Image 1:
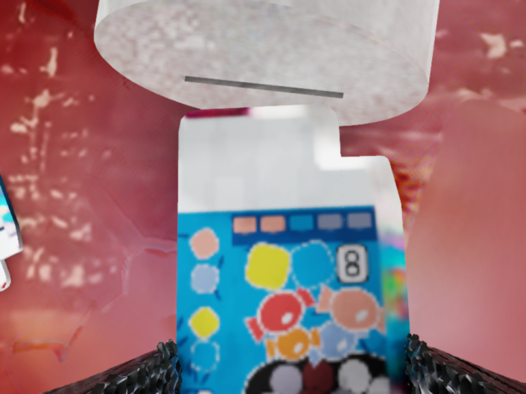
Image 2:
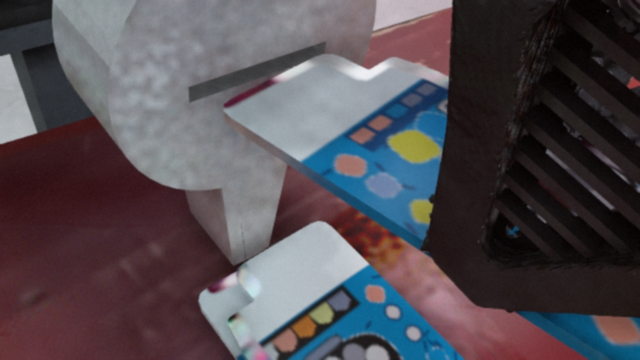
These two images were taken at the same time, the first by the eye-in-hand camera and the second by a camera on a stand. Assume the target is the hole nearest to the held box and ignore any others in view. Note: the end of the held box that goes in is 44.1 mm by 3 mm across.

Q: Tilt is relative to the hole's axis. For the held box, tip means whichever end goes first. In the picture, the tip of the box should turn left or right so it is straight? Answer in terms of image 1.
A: right
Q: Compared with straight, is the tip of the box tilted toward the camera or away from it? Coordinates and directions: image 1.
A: The tip is tilted 6° away from the camera.
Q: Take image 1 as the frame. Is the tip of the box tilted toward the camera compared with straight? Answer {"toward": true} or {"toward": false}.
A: {"toward": false}
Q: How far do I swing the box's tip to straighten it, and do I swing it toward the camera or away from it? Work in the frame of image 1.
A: 6°, toward the camera
